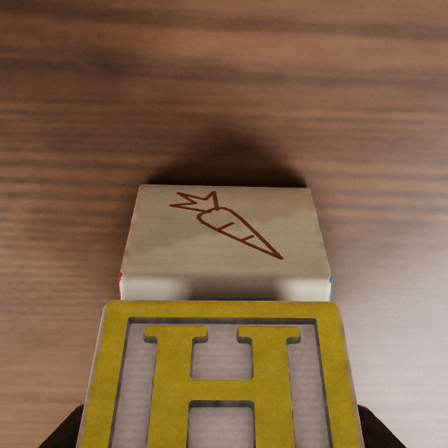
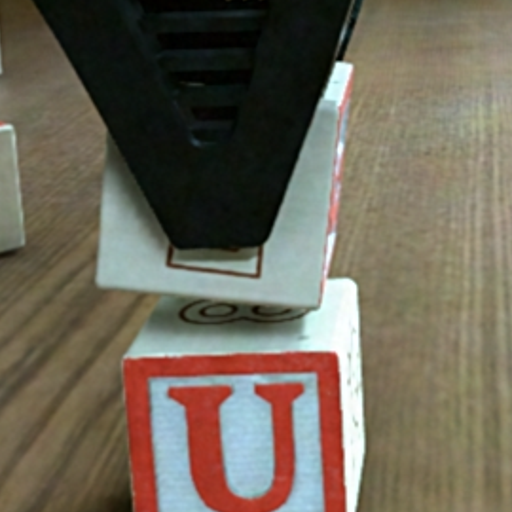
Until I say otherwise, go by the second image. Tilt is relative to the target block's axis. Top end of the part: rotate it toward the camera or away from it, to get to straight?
Away

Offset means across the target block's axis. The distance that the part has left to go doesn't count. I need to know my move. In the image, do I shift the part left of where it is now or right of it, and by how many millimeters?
Right of it, 3 mm

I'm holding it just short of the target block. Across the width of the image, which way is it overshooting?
To the left.

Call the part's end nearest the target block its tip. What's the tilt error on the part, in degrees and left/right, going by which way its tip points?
8° left

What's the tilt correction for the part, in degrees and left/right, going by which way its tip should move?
8° right
